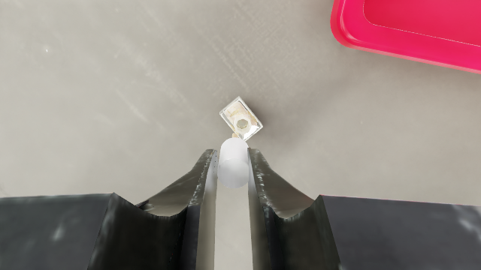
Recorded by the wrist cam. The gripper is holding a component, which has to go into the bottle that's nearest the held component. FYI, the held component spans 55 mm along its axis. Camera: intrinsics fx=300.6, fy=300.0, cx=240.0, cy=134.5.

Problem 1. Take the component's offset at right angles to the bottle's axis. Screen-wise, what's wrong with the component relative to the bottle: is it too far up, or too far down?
It's too far down on the screen.

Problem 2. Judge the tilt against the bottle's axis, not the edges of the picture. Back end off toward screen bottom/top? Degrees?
Toward screen bottom, 9.2°

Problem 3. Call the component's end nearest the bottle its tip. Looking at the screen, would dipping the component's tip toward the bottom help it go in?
Yes

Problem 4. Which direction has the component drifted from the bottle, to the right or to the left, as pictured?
It has drifted to the left.

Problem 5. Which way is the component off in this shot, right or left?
It's off to the left.
